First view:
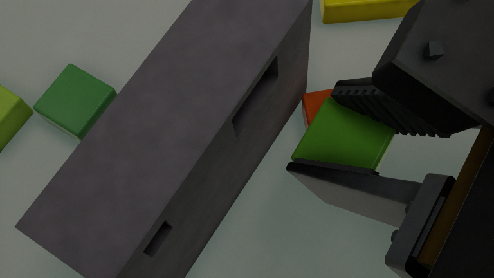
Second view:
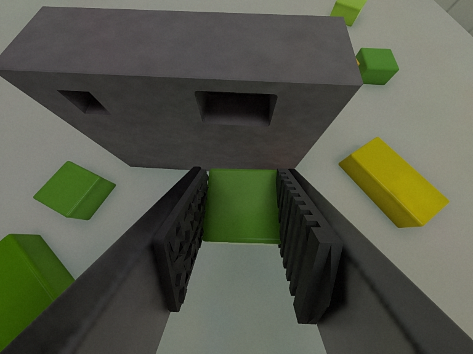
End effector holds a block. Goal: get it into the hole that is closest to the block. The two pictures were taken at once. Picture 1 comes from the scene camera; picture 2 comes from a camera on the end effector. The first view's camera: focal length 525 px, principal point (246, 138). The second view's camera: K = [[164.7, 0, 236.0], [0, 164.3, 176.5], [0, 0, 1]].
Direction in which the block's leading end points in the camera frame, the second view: [0.03, -0.91, 0.42]
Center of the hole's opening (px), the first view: (256, 97)
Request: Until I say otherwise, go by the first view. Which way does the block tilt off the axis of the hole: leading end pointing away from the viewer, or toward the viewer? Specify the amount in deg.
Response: 3 degrees away
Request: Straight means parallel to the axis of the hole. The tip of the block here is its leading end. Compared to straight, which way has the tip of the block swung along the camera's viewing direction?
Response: Away from the camera
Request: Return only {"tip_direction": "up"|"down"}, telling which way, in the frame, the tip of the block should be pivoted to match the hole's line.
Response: {"tip_direction": "up"}
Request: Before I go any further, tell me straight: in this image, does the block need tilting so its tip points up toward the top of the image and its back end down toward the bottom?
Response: Yes
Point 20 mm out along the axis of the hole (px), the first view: (304, 123)
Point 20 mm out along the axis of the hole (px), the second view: (232, 155)
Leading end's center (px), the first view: (309, 133)
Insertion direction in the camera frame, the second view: [0.06, -0.93, 0.36]
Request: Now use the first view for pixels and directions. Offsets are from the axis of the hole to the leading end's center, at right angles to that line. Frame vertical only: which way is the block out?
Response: Toward the bottom
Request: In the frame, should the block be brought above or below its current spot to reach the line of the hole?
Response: Above
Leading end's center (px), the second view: (243, 176)
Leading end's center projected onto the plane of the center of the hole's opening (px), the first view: (265, 109)
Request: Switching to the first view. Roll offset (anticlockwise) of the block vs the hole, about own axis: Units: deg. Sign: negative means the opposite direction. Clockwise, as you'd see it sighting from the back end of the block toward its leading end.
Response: 1
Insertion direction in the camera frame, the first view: [-0.84, -0.48, 0.26]
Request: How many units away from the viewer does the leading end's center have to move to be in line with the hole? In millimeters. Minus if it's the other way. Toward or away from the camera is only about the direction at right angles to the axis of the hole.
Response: -20
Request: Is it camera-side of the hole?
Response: No.
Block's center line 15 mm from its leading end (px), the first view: (344, 150)
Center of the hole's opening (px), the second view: (235, 110)
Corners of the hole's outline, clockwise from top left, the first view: (277, 54), (278, 77), (236, 138), (231, 119)
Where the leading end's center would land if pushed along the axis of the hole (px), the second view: (245, 139)
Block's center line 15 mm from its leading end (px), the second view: (242, 208)
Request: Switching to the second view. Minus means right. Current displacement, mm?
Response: -5 mm
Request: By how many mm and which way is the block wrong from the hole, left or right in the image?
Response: 5 mm right
